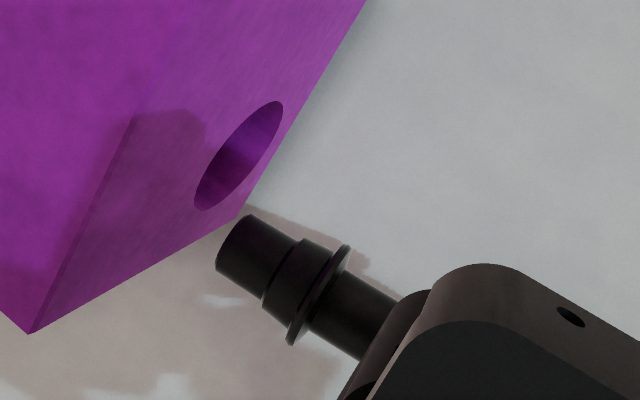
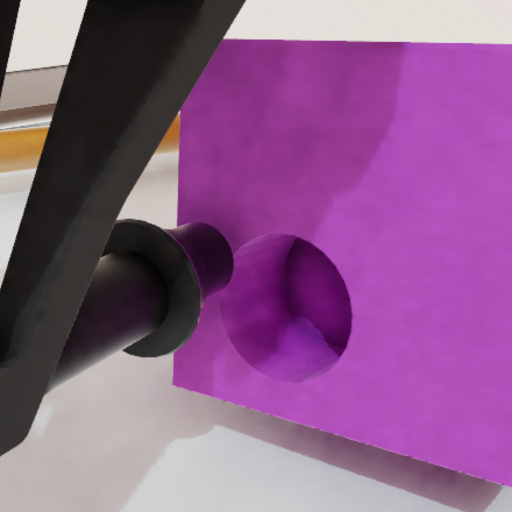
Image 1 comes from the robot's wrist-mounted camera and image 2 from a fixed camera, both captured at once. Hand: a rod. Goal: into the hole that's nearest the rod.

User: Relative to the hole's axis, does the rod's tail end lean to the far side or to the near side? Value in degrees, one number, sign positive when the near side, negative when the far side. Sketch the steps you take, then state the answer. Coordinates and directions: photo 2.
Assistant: Leading end at (202, 258)
30 mm back along its center line: (113, 301)
If it were straight, that would be at (99, 287)
The difference has a component of 7.6 px to the near side
At about 4.3 px/mm, that's 7.6 / 4.3 = 1.8 mm
Its tail end leans asin(1.8 / 30) = 3° that way, so its leading end points to the far side
Answer: 3
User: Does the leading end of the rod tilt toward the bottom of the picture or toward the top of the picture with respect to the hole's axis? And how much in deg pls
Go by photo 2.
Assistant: 6 deg up
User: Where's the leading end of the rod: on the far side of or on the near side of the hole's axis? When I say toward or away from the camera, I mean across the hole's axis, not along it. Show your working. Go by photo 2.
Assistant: Photo 2: leading end at (202, 258), hole at (282, 308)
Photo 1: leading end at (232, 241), hole at (240, 157)
Let g be the gap along the axis, d the offset away from photo 2's camera, and s the offset downward in photo 2
s ≈ -15.1 mm
In photo 2 it looks 10.7 mm out along the axis: 0.54 g + 0.84 d + 0.07 s = 10.7
In photo 1 it looks 10.0 mm out along the axis: 0.96 g + 0.22 d + 0.17 s = 10.0
Solving: g = 11.6 mm, d = 6.5 mm
Answer: far side
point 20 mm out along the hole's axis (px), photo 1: (307, 209)
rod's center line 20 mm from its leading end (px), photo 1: (308, 288)
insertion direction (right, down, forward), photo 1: [-0.78, -0.60, 0.16]
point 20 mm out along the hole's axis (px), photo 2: (228, 331)
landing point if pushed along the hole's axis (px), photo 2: (234, 249)
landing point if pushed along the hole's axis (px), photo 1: (192, 209)
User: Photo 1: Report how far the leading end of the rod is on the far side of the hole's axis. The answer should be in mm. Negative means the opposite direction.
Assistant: -3.2
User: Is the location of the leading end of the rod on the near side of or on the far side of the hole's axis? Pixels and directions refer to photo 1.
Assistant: near side
